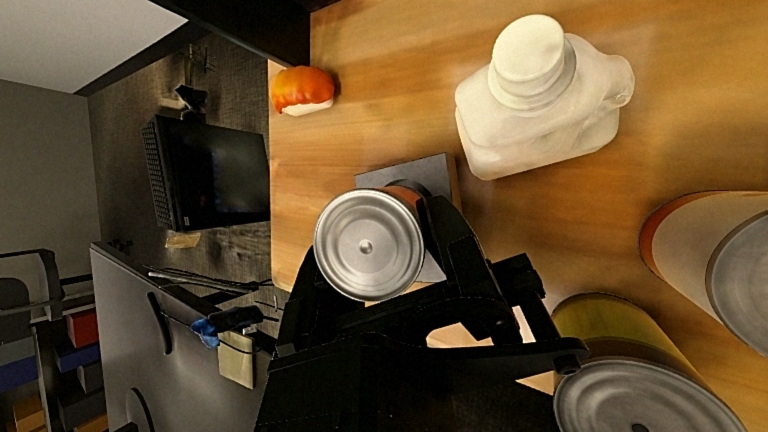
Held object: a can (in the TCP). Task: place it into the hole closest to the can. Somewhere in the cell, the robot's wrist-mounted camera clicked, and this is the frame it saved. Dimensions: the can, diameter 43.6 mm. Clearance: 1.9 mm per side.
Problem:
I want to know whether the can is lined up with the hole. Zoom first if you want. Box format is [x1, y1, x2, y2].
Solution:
[280, 80, 510, 310]
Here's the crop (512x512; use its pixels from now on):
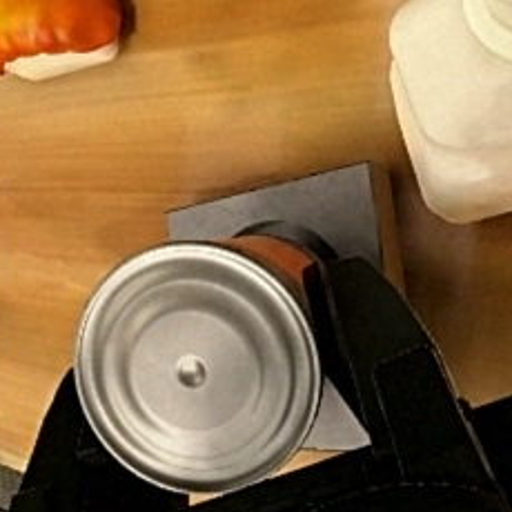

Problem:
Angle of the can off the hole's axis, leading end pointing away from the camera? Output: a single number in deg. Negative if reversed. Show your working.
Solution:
Leading end at (261, 315)
50 mm back along its center line: (208, 357)
If it were straight, that would be at (137, 342)
The difference has a component of 58.4 px toward the camera
At about 4.14 px/mm, that's 58.4 / 4.14 = 14.1 mm
Its back end leans asin(14.1 / 50) = 16° that way, so its leading end points away from the camera
=> 16

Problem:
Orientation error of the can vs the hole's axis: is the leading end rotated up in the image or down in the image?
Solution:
up

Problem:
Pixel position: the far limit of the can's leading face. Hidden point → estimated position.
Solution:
(187, 333)

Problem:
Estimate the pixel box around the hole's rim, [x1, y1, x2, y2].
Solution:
[204, 220, 353, 386]

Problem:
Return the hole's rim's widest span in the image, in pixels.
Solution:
167

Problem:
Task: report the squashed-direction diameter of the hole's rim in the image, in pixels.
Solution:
148

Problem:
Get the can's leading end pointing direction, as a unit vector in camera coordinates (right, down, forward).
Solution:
[0.25, -0.13, 0.96]

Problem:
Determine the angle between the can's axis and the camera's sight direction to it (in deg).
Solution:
14

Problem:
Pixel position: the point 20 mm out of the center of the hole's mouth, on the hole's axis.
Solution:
(236, 311)

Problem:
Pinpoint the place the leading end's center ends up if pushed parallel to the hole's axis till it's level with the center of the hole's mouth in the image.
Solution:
(277, 311)

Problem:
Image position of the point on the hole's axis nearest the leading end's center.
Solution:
(257, 307)
